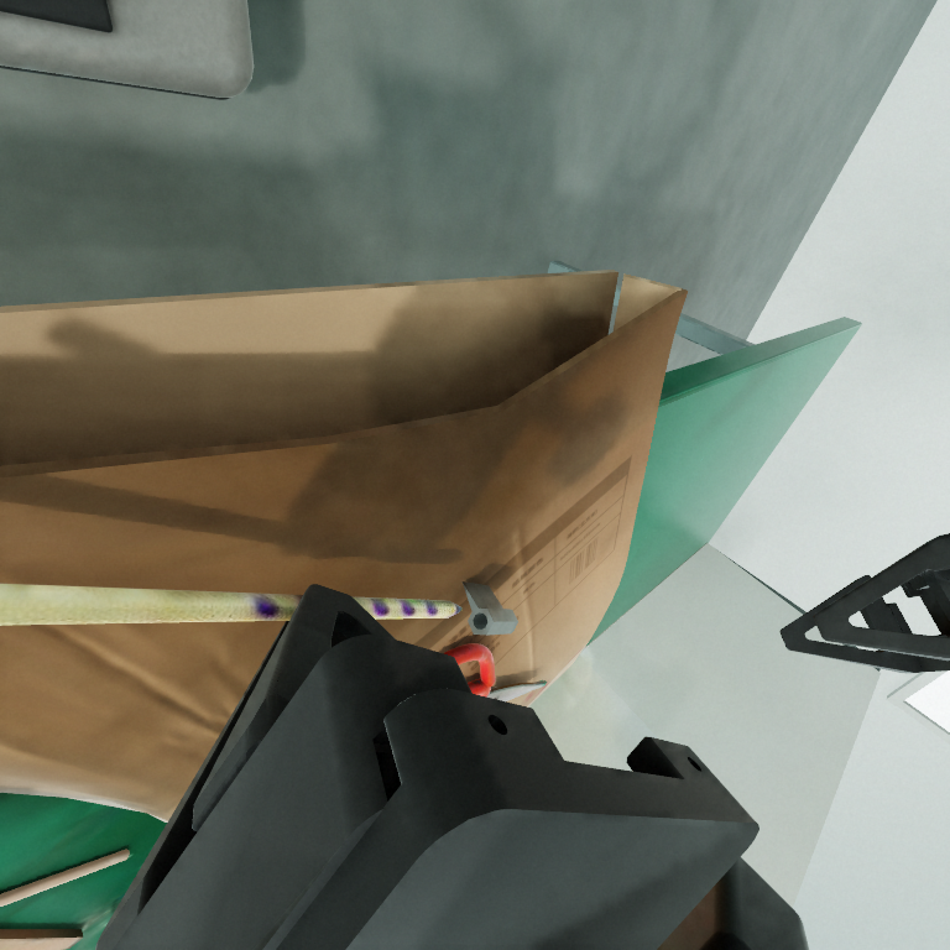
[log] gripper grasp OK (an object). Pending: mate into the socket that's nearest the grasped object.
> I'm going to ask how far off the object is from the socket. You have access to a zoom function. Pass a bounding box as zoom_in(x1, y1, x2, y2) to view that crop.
zoom_in(410, 540, 540, 670)
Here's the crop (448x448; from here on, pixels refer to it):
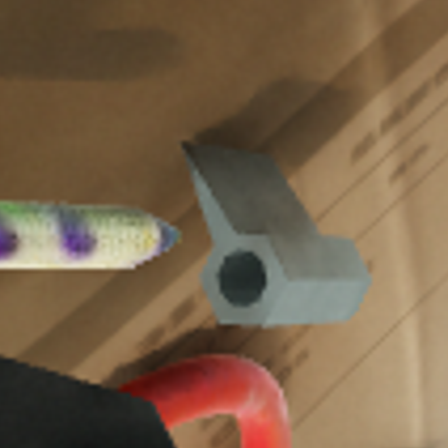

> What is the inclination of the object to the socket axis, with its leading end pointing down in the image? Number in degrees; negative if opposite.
-1

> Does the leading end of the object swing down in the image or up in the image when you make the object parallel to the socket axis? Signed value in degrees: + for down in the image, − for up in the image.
1

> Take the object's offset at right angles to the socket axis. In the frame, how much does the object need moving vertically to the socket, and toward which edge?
5.2 mm, toward the bottom edge

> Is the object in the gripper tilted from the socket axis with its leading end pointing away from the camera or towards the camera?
Towards

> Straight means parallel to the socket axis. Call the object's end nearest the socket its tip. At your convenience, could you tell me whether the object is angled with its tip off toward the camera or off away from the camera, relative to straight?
Toward

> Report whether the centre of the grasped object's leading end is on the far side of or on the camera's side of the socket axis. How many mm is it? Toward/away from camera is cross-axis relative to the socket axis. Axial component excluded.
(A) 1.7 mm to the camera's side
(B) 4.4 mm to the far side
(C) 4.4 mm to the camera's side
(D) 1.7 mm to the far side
C
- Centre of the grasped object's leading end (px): (176, 237)
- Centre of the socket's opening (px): (242, 278)
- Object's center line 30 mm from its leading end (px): (38, 235)
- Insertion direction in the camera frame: [0.46, 0.27, 0.85]
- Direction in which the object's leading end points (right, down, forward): [0.51, 0.24, 0.83]
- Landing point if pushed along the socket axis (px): (269, 241)
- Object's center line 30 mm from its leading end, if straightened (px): (50, 231)
